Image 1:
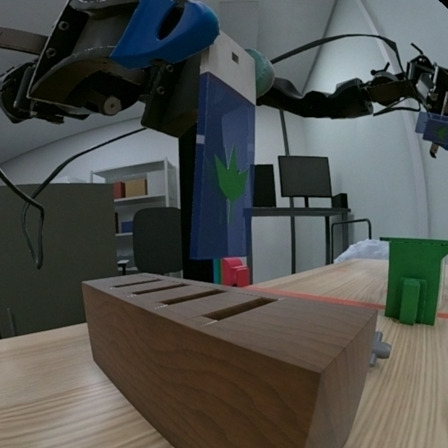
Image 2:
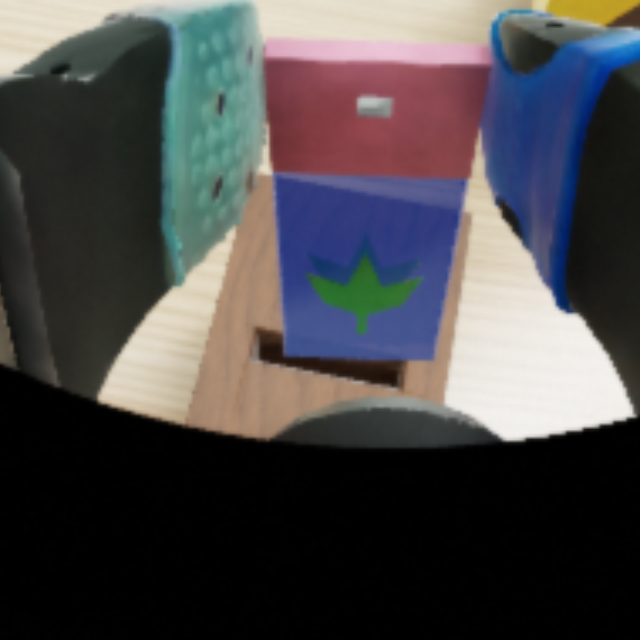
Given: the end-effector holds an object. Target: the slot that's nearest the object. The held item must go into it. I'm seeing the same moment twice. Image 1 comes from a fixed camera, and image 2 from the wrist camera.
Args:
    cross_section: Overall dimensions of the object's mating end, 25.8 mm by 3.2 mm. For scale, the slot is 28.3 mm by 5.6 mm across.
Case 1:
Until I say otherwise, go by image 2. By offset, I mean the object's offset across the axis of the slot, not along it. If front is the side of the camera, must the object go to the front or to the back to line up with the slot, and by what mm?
To the back, 3.4 mm.
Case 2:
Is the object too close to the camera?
Yes.
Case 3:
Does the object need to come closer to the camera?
No.
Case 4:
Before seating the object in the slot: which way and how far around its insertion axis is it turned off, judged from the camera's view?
counterclockwise 9°
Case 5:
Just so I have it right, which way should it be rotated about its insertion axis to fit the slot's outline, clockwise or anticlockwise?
Clockwise
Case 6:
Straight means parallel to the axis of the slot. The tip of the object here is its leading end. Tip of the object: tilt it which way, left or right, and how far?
3° to the left
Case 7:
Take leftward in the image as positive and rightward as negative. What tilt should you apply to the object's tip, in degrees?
3°
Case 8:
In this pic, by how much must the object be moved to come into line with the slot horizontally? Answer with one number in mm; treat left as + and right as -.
+5.6 mm
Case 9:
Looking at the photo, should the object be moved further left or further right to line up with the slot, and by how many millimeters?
Further left, 5.6 mm
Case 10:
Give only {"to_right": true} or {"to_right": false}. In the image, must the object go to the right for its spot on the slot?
{"to_right": false}
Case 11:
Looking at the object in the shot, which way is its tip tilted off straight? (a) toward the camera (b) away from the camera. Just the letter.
a
